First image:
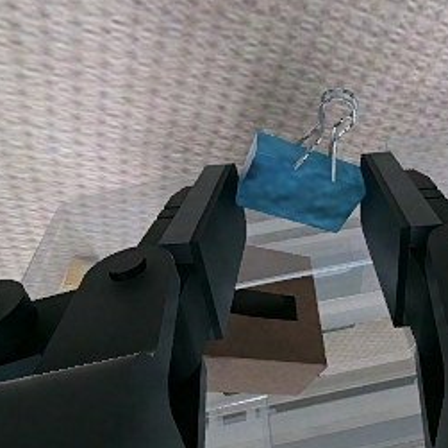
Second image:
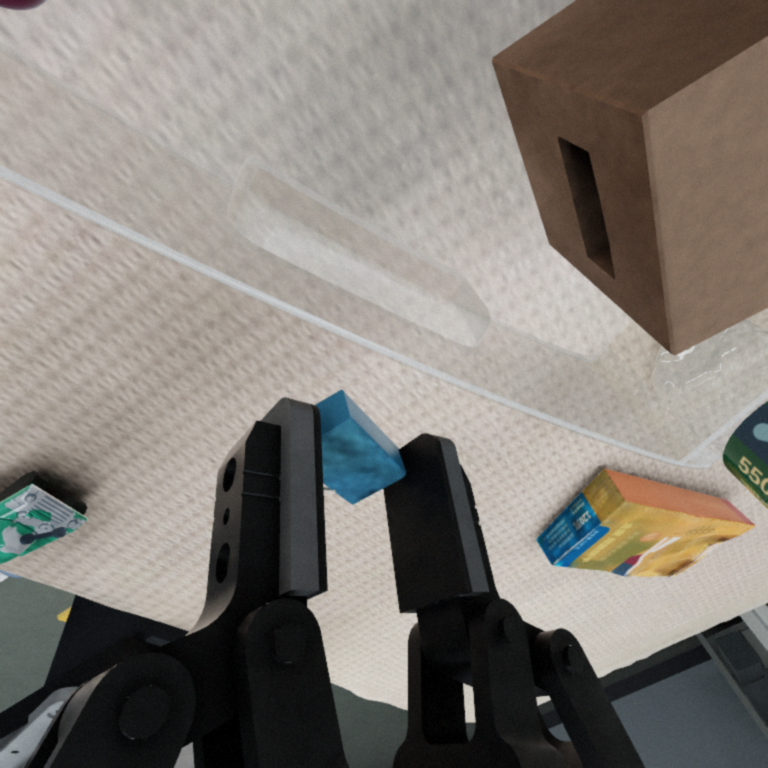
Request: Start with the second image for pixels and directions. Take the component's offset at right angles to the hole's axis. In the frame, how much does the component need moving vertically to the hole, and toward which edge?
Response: 19.5 mm, toward the top edge
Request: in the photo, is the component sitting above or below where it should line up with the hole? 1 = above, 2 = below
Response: 2
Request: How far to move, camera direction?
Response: 1.5 mm toward the camera.
